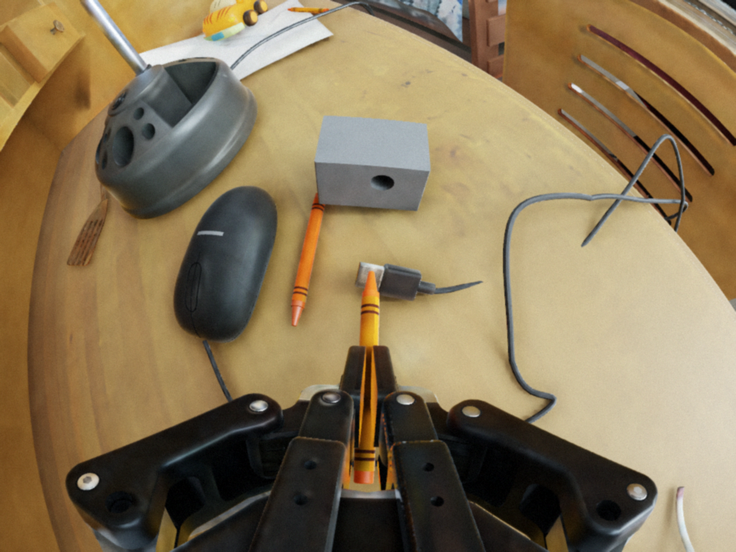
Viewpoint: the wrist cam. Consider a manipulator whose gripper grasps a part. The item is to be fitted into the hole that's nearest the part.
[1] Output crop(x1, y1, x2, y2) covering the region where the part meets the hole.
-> crop(290, 150, 510, 370)
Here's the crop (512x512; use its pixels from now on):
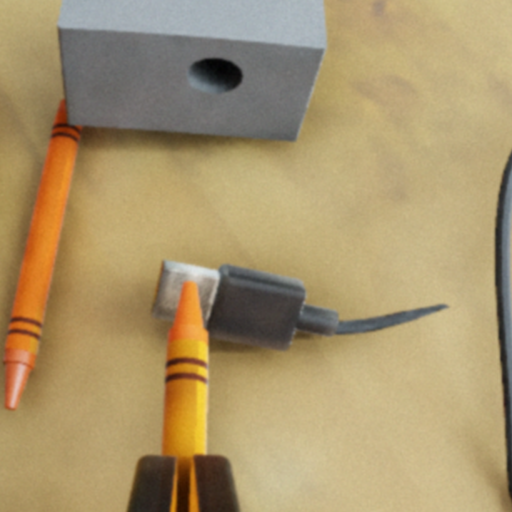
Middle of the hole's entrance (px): (214, 76)
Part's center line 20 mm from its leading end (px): (186, 377)
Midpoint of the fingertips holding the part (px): (180, 503)
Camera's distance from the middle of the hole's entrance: 18.1 cm
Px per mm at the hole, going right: 4.4
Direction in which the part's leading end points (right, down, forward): [0.04, -0.88, 0.48]
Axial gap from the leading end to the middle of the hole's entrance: 50.6 mm
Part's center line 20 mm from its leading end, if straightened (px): (184, 380)
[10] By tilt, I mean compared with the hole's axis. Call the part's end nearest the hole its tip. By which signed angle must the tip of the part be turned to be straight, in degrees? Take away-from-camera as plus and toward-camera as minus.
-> -5°
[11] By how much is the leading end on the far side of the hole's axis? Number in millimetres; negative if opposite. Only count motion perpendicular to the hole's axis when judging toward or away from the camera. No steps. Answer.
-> 1.8
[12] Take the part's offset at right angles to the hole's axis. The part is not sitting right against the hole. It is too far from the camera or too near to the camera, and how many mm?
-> Too far from the camera, by 1.8 mm.
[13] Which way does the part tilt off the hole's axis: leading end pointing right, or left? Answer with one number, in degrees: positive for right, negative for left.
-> -1
